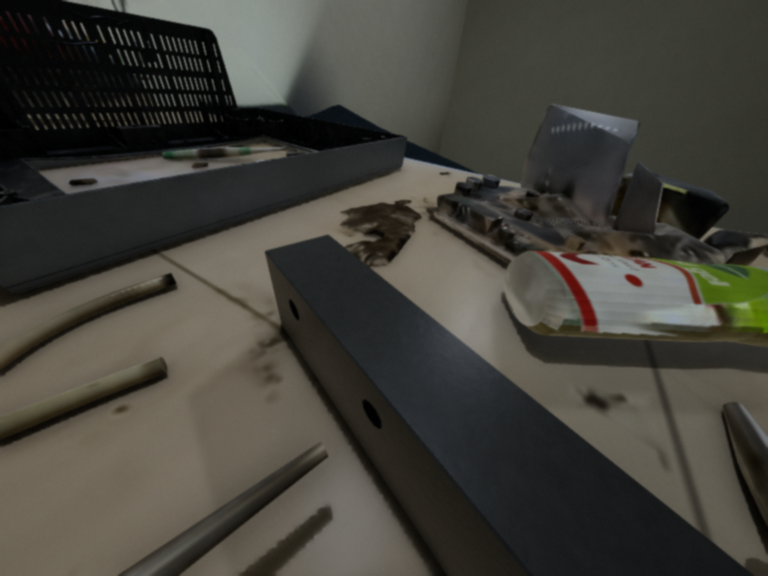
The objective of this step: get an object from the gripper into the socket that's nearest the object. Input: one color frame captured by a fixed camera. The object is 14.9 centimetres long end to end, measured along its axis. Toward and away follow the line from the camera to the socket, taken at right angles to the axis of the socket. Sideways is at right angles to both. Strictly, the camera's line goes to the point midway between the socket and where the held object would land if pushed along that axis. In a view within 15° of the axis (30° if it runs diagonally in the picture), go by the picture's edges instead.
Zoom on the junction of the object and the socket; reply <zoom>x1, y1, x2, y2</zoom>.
<zoom>160, 316, 420, 576</zoom>
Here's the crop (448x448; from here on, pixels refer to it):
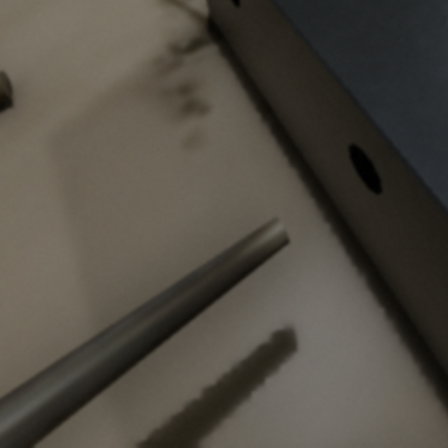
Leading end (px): (282, 229)
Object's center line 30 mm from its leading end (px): (25, 415)
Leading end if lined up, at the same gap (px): (281, 230)
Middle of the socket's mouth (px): (364, 168)
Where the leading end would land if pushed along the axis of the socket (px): (368, 166)
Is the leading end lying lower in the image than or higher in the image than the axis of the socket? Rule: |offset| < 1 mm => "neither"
neither
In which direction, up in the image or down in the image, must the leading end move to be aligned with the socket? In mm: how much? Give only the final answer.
0.0 mm
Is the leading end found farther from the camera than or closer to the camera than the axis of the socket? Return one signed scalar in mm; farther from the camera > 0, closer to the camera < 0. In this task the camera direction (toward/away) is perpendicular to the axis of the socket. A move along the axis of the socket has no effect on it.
-2.2
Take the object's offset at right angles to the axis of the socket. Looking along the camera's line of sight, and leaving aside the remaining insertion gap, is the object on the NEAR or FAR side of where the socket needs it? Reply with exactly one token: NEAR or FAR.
NEAR
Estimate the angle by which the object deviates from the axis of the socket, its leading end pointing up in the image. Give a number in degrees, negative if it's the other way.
-1
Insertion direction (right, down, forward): [0.78, -0.34, 0.53]
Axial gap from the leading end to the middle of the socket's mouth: 15.1 mm
